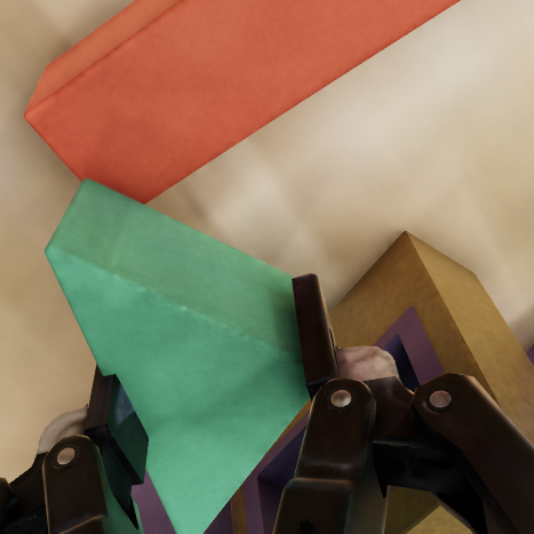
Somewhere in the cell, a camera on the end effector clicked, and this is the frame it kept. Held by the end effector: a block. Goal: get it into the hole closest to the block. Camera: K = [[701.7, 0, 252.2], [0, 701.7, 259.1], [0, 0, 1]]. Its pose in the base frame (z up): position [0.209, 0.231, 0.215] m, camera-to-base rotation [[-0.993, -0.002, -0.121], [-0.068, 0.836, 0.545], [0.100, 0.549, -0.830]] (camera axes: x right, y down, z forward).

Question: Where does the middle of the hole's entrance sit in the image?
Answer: (334, 456)
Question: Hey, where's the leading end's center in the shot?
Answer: (254, 420)
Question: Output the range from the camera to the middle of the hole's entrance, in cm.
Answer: 22.9 cm
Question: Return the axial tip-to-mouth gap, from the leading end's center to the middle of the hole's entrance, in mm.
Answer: 36 mm
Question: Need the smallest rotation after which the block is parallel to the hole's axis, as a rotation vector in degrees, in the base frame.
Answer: [-4, -6, -6]
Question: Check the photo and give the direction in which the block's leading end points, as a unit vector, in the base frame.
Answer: [-0.90, 0.42, 0.13]
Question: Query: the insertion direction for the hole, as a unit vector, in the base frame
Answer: [-0.85, 0.52, 0.00]
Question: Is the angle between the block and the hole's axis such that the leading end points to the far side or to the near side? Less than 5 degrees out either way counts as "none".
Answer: near side
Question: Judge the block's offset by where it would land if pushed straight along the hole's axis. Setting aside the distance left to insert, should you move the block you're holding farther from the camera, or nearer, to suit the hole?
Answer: Farther
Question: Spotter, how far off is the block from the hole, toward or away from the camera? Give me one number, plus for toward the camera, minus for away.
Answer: +9 mm
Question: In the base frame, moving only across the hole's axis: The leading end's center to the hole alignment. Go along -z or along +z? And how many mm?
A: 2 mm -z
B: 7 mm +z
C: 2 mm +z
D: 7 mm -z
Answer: D
